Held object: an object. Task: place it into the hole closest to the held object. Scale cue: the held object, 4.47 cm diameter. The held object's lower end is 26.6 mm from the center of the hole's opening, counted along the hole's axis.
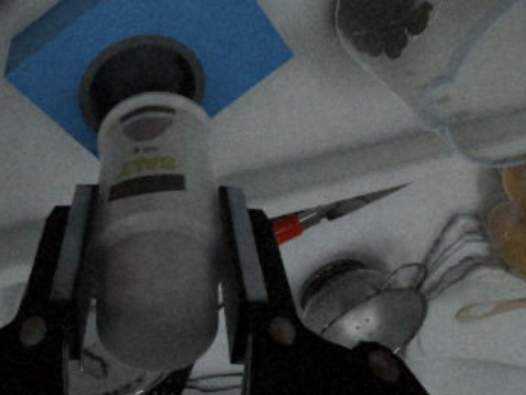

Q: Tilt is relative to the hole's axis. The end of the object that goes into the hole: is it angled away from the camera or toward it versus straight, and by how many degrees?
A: Away from the camera, 3°
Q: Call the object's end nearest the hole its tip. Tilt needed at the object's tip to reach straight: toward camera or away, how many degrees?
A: Toward, 3°
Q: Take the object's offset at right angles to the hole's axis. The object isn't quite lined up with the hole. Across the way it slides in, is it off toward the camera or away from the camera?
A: away
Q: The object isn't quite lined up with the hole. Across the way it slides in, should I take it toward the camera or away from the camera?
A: toward
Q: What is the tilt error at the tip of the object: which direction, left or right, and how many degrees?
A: Right, 11°
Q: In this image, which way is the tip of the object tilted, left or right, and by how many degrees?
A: Right, 11 degrees
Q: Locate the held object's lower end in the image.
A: [157, 140]
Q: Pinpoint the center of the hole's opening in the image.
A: [143, 92]
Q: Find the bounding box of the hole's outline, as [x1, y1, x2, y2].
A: [89, 44, 195, 137]
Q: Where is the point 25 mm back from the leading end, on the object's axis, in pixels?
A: [157, 190]
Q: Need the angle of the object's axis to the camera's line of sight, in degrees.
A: 39°
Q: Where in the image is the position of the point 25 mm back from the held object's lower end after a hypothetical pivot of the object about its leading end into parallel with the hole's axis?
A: [172, 189]
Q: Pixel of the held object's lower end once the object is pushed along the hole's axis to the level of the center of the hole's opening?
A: [144, 100]
